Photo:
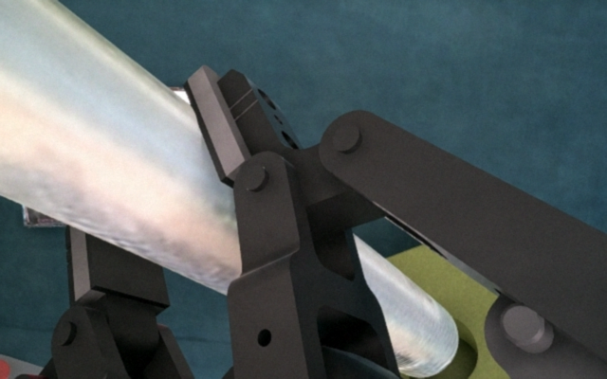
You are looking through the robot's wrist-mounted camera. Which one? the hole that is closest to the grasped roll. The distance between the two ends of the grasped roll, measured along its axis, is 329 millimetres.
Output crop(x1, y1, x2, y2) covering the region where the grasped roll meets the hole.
crop(330, 209, 500, 379)
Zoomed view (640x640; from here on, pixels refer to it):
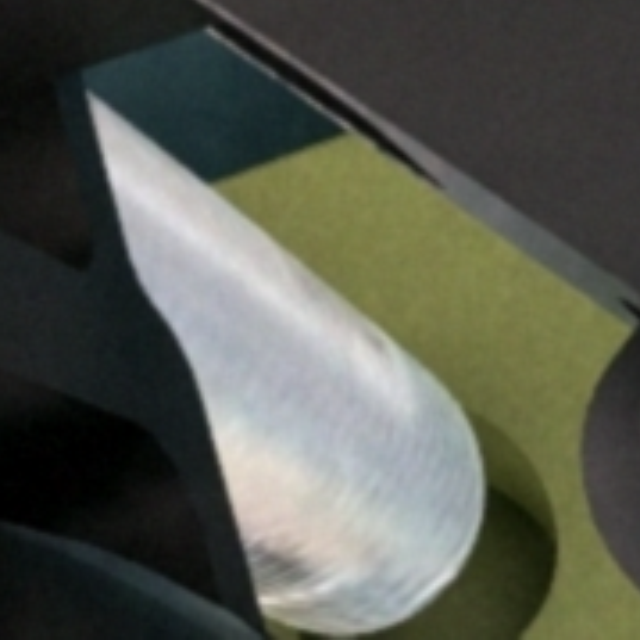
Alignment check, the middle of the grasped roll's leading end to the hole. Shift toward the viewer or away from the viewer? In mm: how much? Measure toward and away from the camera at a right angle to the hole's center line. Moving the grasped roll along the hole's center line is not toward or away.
2.0 mm toward
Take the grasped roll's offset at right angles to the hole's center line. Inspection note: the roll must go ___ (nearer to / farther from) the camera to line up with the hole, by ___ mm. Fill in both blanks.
Nearer to, 2.0 mm
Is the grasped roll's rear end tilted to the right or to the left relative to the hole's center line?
left
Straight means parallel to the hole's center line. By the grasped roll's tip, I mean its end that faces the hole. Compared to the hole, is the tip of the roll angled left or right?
Right.
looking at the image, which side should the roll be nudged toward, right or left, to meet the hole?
right
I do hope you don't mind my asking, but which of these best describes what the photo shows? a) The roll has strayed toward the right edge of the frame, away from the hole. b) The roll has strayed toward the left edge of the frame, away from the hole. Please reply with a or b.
b
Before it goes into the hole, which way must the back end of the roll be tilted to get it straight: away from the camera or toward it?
The back end must be tilted 1.5° away from the camera.
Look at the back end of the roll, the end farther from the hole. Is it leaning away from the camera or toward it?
Toward it
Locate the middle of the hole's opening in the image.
(401, 533)
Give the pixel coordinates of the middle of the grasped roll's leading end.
(349, 490)
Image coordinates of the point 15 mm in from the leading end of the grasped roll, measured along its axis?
(299, 460)
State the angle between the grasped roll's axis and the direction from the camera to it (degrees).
25.9
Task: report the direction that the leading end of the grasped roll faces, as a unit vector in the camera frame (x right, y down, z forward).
[0.57, 0.45, 0.69]
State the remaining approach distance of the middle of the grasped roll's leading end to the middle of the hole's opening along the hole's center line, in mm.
13.5 mm
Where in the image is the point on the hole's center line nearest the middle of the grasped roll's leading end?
(385, 494)
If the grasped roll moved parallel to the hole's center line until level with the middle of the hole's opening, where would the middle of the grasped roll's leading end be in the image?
(367, 529)
